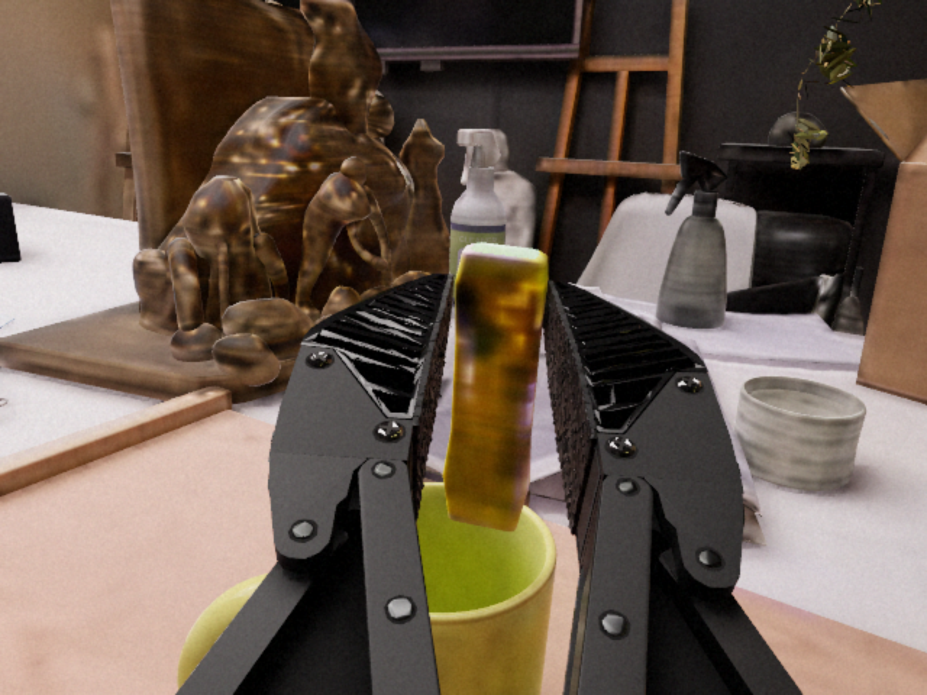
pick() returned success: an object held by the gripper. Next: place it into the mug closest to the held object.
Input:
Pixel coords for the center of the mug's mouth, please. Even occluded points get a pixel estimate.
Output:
(440, 538)

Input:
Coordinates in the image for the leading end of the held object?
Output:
(483, 519)

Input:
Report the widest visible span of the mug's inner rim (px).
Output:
217

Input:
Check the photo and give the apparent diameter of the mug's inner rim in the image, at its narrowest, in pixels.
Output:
126

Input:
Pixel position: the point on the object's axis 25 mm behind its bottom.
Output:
(487, 458)

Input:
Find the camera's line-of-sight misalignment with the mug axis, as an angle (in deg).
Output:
56

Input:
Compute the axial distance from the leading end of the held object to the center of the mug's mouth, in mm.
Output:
14

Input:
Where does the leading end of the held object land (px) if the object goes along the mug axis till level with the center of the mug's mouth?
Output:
(481, 555)

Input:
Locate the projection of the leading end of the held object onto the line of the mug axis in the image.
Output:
(441, 503)

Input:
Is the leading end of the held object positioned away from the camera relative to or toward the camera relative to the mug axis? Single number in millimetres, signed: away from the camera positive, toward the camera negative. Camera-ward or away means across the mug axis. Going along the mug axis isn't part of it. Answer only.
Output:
-9

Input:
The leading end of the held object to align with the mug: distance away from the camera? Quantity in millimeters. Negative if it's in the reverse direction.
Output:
9

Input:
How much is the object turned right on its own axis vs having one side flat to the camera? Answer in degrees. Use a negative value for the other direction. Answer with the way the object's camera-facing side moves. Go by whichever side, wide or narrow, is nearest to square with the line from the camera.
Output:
-9

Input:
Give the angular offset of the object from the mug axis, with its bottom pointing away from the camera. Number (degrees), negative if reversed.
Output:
12

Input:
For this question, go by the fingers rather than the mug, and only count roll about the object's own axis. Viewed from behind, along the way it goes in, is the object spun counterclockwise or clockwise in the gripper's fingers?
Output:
clockwise
